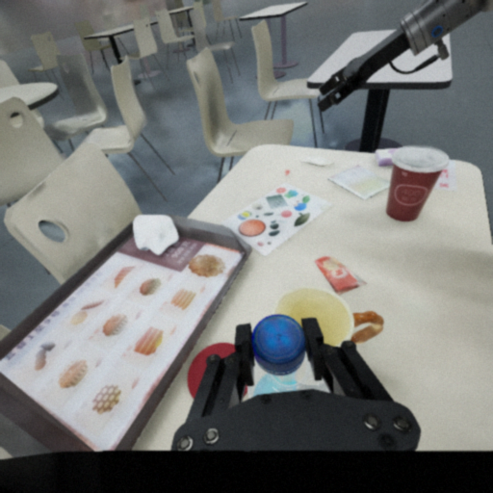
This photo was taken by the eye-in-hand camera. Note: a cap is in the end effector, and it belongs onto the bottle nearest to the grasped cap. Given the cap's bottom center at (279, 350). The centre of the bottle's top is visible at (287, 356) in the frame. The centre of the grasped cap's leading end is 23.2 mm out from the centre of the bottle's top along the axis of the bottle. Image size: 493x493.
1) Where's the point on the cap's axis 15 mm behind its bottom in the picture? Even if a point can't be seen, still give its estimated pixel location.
(278, 338)
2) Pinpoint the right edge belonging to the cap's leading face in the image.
(305, 349)
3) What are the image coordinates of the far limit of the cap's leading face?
(278, 326)
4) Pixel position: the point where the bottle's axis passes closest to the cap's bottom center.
(286, 339)
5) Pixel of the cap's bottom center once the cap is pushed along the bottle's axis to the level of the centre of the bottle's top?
(280, 366)
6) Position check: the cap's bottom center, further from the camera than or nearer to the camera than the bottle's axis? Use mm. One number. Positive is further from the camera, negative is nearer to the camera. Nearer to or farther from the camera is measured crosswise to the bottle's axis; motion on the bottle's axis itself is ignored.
-7
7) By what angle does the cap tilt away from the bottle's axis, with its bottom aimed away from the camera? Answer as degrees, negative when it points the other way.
1
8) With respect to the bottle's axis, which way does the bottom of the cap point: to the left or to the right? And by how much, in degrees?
0°
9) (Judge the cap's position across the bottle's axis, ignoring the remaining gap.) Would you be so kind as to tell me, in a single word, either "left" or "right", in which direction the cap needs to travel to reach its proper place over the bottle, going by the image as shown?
right
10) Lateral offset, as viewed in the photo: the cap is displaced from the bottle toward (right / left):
Left
